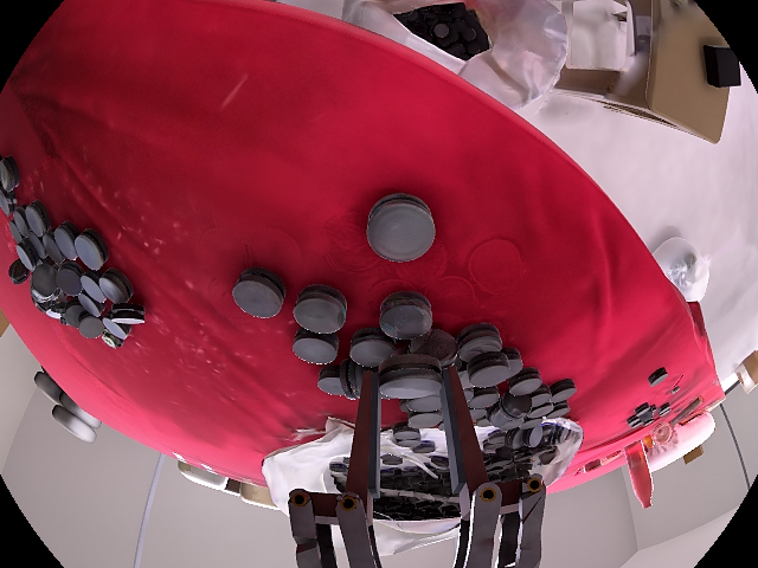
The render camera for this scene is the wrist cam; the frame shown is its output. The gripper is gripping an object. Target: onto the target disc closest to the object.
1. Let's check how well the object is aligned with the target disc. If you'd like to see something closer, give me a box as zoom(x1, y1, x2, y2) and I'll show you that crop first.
zoom(330, 270, 490, 430)
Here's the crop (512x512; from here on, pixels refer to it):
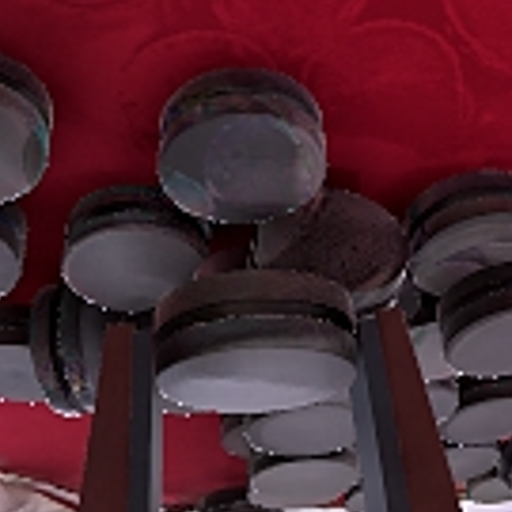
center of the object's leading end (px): (253, 311)
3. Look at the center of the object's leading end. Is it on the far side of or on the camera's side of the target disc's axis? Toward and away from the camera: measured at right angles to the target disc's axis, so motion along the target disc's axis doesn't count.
camera's side
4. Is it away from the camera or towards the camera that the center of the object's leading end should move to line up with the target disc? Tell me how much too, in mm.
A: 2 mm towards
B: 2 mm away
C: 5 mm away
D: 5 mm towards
C
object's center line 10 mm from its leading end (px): (256, 366)
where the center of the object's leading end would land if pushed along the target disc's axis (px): (245, 155)
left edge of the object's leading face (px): (154, 315)
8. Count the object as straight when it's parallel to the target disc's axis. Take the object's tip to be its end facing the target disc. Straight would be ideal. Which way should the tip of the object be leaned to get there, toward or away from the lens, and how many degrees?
Away from the lens, 9°
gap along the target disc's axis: 35 mm
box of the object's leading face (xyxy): [154, 267, 351, 347]
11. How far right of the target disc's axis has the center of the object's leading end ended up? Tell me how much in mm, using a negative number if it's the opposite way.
1
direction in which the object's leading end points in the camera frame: [0.00, -0.77, 0.64]
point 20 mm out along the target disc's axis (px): (247, 255)
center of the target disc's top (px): (243, 172)
